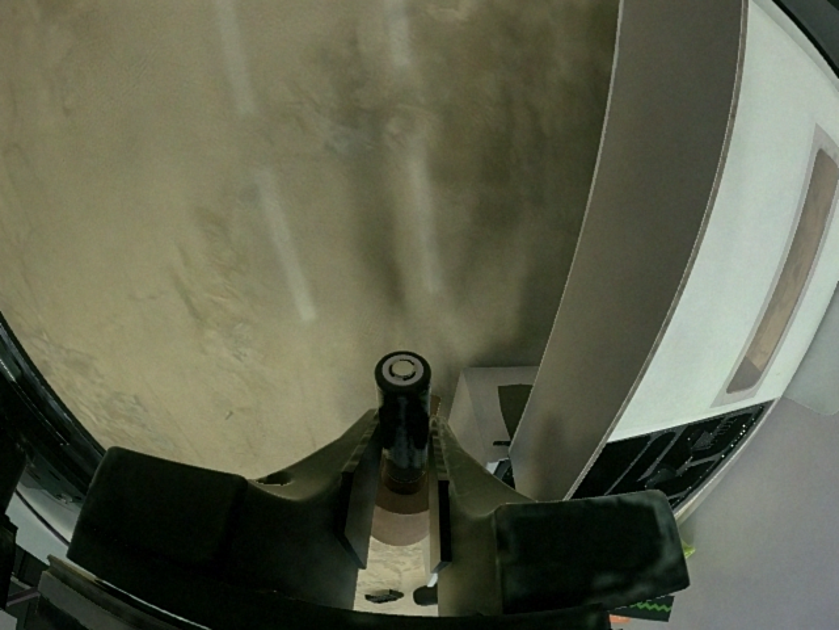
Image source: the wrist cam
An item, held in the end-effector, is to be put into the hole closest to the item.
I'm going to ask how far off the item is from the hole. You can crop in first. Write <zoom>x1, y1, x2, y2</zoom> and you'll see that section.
<zoom>270, 320, 500, 550</zoom>
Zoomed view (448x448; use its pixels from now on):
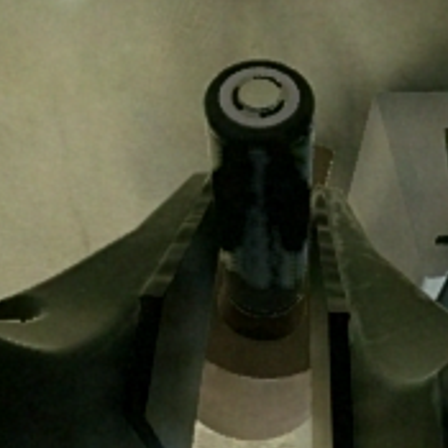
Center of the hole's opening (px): [262, 302]
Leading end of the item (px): [264, 284]
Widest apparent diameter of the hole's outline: 89 px
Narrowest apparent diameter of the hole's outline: 74 px
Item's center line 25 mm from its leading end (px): [263, 227]
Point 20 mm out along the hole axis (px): [270, 255]
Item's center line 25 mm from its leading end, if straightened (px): [275, 219]
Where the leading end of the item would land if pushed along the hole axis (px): [261, 303]

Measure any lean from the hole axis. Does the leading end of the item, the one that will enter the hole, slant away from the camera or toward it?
away

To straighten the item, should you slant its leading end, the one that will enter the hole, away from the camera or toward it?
toward

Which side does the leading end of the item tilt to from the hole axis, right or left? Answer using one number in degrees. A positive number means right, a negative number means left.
5

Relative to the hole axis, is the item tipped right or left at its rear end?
Left

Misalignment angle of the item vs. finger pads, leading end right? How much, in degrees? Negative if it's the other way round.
0

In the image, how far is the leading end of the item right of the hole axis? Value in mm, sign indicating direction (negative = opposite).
-0.2

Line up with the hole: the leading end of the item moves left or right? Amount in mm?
Right, 0.2 mm
